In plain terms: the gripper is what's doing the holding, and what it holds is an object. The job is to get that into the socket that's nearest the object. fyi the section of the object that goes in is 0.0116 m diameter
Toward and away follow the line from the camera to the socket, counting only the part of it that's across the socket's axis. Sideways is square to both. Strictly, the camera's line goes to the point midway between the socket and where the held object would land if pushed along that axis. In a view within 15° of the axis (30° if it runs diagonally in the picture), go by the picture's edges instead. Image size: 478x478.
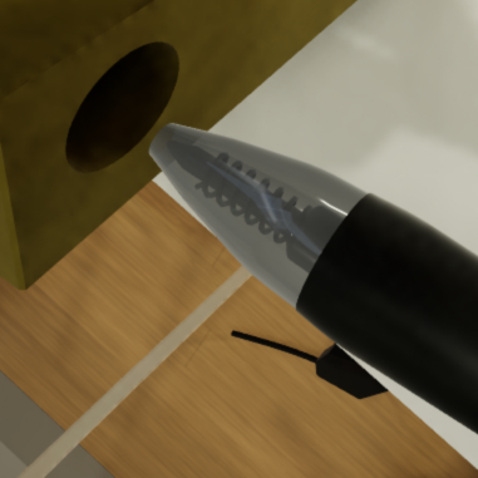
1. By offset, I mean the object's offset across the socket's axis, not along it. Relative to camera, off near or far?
Near
